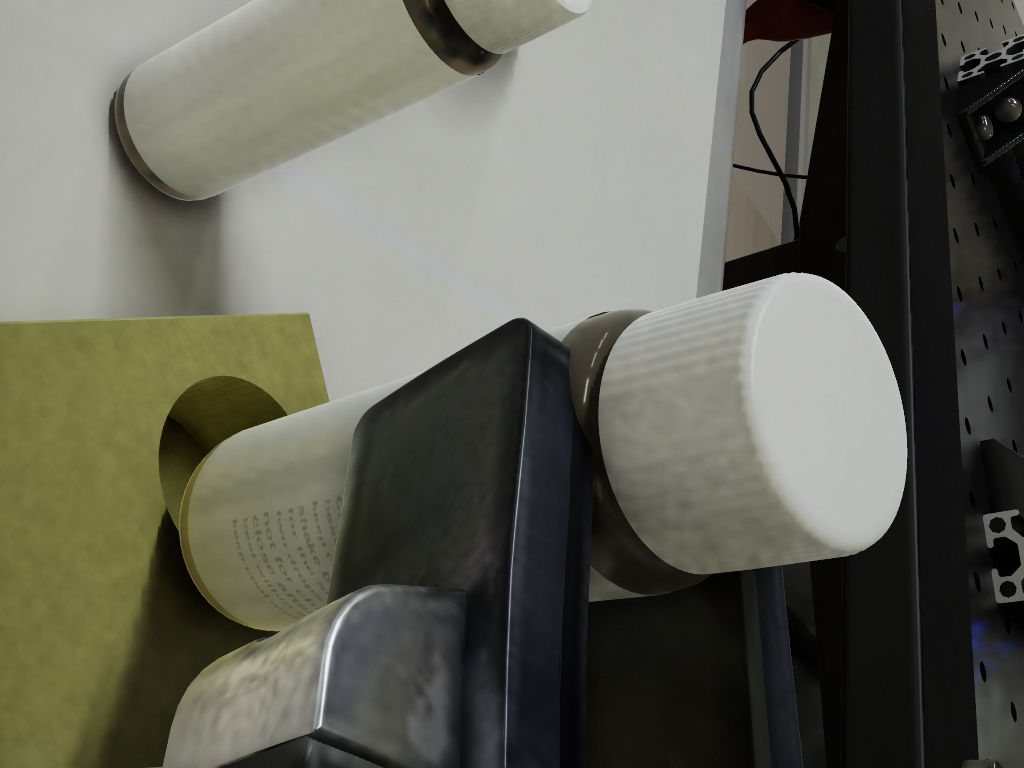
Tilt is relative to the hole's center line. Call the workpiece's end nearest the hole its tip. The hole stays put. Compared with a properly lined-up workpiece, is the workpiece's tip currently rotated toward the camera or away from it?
The tip is rotated 13° away from the camera.
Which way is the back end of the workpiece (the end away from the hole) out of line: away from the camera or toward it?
Toward it
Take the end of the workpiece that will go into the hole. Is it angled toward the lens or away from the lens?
Away from the lens
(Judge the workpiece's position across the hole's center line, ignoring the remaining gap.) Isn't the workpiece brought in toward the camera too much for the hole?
Yes
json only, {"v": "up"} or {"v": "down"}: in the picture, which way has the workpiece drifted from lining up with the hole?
{"v": "down"}
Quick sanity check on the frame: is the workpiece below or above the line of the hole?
Below
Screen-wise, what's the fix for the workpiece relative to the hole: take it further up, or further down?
Take it further up on the screen.
